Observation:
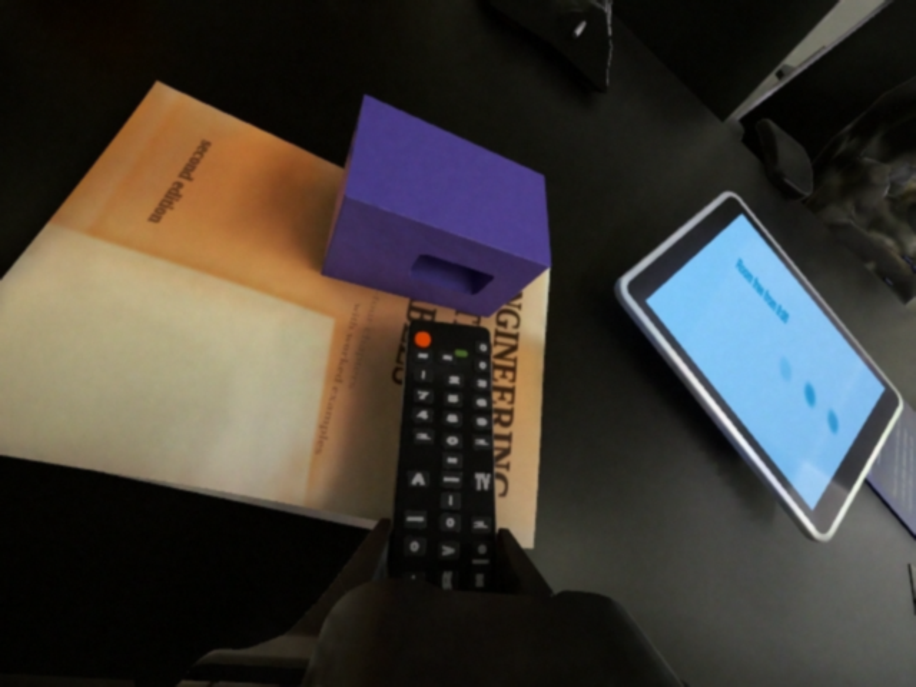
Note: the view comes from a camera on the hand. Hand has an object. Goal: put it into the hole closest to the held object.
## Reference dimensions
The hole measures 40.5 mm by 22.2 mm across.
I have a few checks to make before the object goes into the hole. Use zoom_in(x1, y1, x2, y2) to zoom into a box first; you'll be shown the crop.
zoom_in(220, 130, 710, 620)
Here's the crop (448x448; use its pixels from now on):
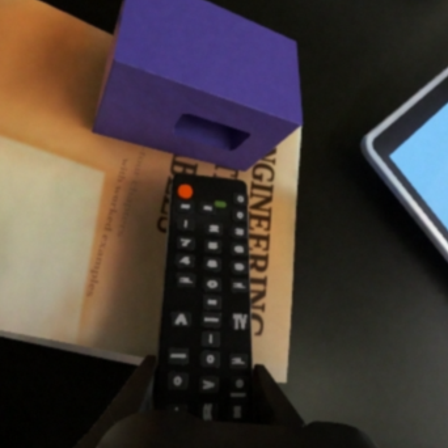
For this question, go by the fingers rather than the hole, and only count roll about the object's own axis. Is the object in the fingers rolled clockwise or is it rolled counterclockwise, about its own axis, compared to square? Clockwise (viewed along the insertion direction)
Clockwise
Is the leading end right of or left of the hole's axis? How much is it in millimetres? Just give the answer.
0.2 mm left
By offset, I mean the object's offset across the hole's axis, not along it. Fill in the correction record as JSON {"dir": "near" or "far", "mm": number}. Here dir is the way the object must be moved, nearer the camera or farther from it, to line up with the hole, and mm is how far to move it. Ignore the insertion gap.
{"dir": "near", "mm": 3.2}
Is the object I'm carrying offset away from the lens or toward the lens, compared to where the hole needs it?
It's offset away from the lens.
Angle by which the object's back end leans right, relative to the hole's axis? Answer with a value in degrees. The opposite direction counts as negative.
1
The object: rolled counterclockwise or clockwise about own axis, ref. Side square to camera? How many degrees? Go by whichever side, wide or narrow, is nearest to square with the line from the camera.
12° clockwise
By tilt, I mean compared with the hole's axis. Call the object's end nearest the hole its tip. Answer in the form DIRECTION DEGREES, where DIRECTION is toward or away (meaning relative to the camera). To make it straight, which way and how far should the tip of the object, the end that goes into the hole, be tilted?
away 4
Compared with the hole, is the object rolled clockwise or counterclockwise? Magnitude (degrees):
12° counterclockwise
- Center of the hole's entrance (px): (210, 133)
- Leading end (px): (207, 182)
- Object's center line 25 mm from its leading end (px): (206, 227)
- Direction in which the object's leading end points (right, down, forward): [0.02, -0.94, 0.35]
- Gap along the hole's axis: 28.6 mm
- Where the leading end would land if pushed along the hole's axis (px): (209, 136)
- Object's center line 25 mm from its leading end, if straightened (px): (205, 226)
